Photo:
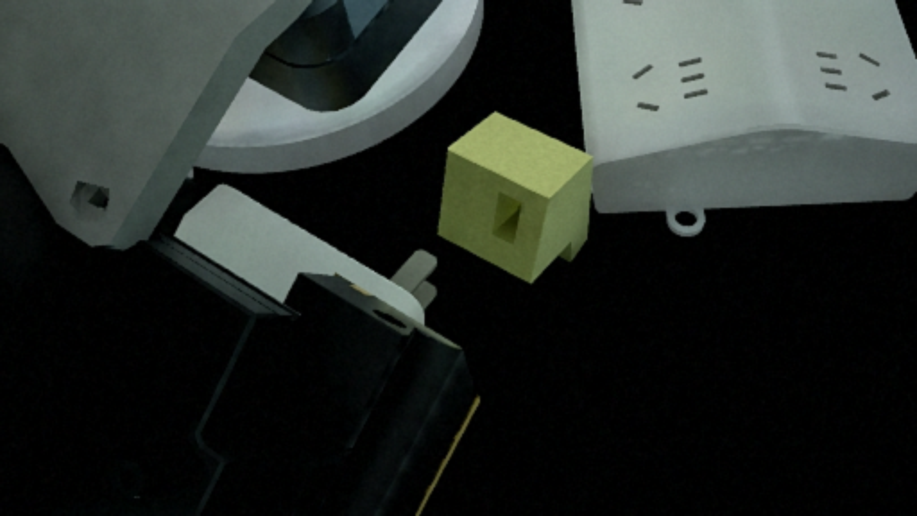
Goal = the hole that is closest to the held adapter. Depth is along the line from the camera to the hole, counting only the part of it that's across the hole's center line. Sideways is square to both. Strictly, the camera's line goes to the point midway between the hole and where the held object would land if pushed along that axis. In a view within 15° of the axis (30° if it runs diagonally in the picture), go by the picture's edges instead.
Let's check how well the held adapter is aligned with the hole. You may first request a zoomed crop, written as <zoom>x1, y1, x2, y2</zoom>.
<zoom>360, 120, 570, 330</zoom>
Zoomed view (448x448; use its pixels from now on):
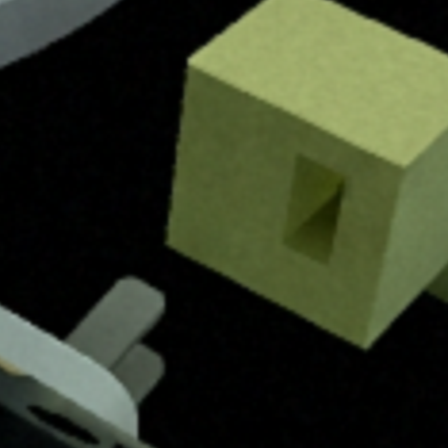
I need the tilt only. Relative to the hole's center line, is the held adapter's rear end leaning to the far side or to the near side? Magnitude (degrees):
10 deg to the far side
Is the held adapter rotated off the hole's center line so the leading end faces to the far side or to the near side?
near side
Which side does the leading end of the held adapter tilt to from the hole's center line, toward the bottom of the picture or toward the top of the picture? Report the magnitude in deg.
6 deg up
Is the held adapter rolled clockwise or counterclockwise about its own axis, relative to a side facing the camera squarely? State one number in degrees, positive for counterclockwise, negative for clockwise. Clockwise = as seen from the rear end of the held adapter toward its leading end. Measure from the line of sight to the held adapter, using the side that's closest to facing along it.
23
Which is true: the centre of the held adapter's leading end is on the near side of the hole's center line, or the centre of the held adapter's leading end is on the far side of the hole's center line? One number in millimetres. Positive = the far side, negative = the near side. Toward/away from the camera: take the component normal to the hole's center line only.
2
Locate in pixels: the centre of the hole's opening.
(313, 210)
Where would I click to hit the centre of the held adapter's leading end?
(148, 321)
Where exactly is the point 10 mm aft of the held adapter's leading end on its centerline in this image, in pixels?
(97, 378)
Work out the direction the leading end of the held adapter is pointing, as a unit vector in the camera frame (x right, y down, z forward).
[0.56, -0.65, 0.51]
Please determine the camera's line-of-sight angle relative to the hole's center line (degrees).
45
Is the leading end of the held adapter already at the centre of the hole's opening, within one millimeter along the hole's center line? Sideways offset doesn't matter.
no
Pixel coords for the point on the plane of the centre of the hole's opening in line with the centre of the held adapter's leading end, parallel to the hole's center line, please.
(284, 198)
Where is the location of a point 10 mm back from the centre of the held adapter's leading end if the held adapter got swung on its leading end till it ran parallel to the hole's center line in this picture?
(98, 366)
